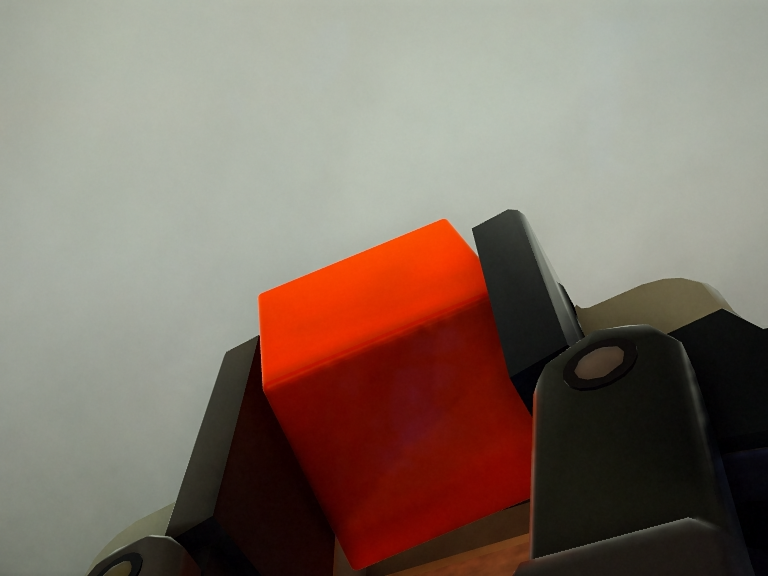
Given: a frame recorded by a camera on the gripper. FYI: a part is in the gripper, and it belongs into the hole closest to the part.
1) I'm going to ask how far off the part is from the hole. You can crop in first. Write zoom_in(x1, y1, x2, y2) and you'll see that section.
zoom_in(210, 106, 680, 576)
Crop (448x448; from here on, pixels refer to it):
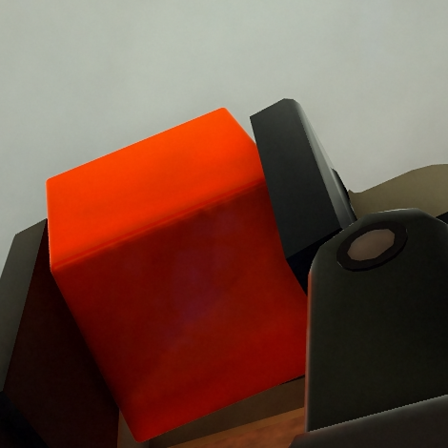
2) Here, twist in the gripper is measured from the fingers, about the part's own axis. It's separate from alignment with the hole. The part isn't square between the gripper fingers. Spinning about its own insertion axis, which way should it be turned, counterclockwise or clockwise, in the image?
clockwise
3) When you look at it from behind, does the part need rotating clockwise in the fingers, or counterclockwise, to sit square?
clockwise
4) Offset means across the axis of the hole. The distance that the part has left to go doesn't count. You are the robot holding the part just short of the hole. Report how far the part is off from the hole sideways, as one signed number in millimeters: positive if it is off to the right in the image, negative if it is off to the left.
+3 mm
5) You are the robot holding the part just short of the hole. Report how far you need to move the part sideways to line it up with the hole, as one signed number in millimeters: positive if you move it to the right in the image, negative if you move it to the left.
-3 mm
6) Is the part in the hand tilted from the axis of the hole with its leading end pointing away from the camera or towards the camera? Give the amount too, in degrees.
away, 5.2°
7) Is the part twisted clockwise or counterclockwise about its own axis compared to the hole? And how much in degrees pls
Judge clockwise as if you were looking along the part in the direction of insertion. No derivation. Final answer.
counterclockwise, 9.4°
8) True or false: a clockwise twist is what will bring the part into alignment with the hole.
True
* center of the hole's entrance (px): (203, 368)
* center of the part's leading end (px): (216, 342)
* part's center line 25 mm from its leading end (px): (158, 201)
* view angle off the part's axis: 55.1°
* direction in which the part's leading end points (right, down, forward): [0.34, 0.86, 0.38]
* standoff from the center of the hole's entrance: 3 mm
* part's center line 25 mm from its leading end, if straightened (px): (158, 195)
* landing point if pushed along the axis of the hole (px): (224, 361)
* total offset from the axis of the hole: 3 mm
